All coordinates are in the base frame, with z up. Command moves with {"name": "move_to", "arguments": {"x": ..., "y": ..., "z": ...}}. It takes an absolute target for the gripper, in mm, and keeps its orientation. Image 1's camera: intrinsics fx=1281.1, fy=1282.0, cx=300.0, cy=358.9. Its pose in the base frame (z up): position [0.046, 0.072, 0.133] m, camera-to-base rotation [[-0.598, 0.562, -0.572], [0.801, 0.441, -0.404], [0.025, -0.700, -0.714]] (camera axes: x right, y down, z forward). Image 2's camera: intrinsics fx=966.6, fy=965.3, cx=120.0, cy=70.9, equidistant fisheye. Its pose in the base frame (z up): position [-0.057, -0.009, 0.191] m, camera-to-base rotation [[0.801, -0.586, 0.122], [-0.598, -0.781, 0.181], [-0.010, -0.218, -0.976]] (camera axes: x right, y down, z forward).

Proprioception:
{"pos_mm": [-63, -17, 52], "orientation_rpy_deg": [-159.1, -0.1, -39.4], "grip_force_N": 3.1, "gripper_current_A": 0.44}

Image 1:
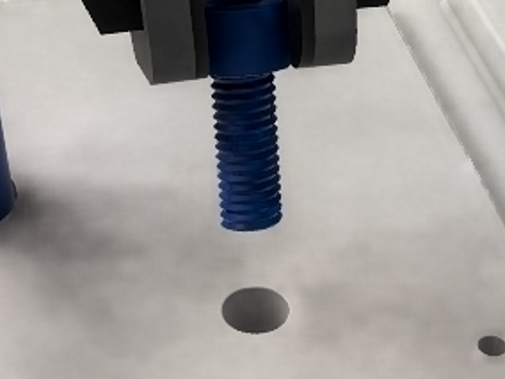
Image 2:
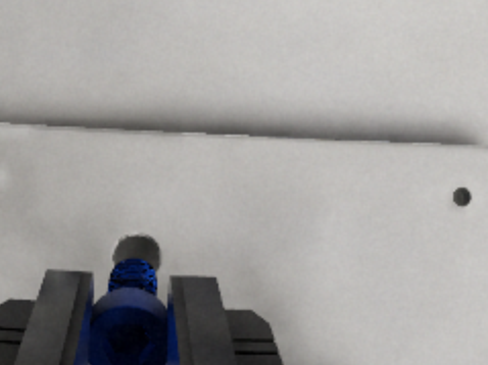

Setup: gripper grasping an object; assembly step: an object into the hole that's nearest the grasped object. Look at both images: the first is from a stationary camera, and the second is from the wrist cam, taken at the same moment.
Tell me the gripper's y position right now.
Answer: -17 mm
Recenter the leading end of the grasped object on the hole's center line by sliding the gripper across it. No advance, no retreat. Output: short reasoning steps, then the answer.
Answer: Now at [-63, -17, 52]
Move by [3, 3, 0]
x: -63 + 3 = -60
y: -17 + 3 = -14
z: 52 + 0 = 52
Final answer: {"name": "move_to", "arguments": {"x": -60, "y": -14, "z": 52}}
